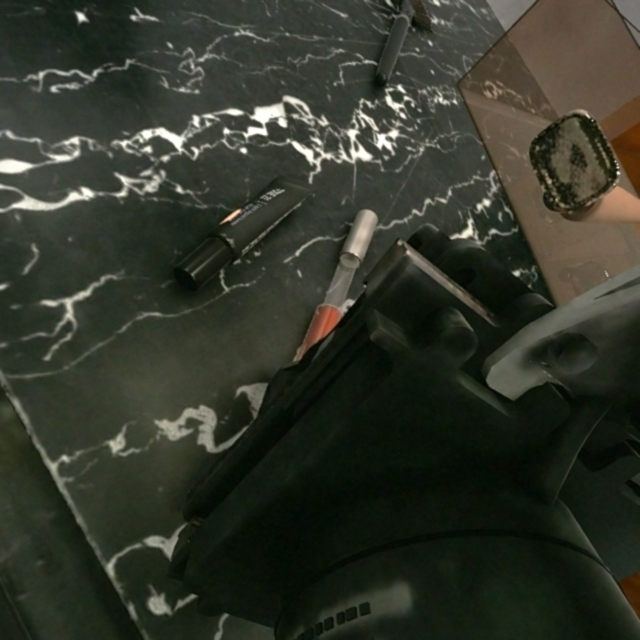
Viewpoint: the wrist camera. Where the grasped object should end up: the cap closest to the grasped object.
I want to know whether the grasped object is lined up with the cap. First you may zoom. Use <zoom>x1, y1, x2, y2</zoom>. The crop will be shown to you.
<zoom>290, 220, 390, 320</zoom>
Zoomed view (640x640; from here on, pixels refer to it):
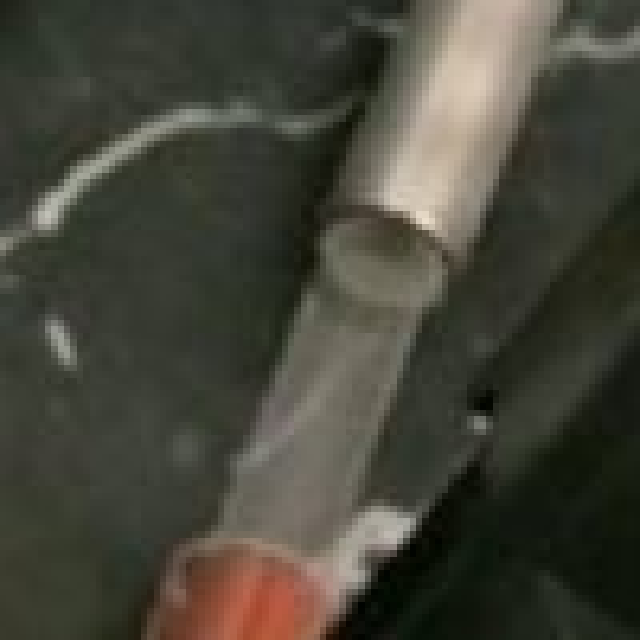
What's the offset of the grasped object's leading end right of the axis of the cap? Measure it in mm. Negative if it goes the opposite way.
-0.3
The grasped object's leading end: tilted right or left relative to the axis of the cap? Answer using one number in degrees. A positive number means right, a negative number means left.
-1
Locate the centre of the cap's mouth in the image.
(382, 261)
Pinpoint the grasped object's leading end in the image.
(366, 294)
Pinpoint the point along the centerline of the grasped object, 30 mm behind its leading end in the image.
(276, 534)
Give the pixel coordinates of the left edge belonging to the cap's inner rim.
(322, 236)
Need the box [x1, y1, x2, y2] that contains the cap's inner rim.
[321, 213, 445, 307]
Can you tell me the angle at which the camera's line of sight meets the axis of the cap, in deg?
48°
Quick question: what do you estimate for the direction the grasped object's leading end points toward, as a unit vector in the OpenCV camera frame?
[0.30, -0.77, 0.57]
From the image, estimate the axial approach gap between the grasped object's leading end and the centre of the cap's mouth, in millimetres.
2.2 mm
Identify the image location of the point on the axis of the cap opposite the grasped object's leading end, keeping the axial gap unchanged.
(375, 278)
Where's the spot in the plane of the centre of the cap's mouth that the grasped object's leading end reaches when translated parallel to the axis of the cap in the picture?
(373, 277)
